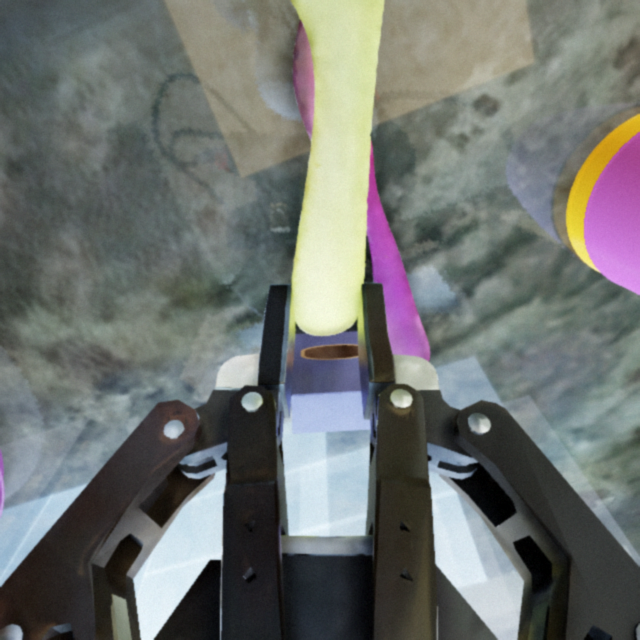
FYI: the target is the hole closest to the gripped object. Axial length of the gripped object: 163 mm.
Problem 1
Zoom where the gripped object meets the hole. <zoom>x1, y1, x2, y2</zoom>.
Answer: <zoom>150, 120, 440, 410</zoom>
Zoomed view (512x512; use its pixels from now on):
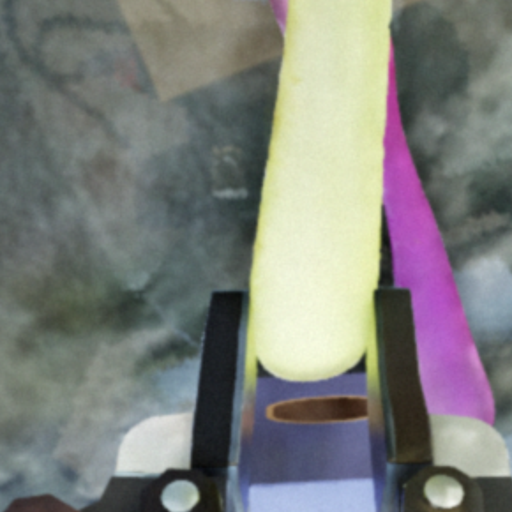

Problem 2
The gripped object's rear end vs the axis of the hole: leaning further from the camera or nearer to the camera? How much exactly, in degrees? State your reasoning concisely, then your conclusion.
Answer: If it were straight, the gripped object would be seen about 32° from end-on
It's seen about 36° from end-on
Its rear end leans 36 - 32 = 4° further from the camera, so its leading end points nearer to the camera
So: 4° further

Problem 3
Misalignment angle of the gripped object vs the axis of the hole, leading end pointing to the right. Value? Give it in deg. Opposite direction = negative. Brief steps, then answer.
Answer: Leading end at x=309, y=378
50 mm back along its center line: x=318, y=186
If it were straight, that would be at x=324, y=201
The difference has a component of 7.6 px to the left
At about 6.62 px/mm, that's 7.6 / 6.62 = 1.1 mm
Its rear end leans asin(1.1 / 50) = 1° that way, so its leading end points to the right
So: 1
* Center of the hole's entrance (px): x=328, y=409
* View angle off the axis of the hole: 30°
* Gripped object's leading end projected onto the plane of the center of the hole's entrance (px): x=306, y=411
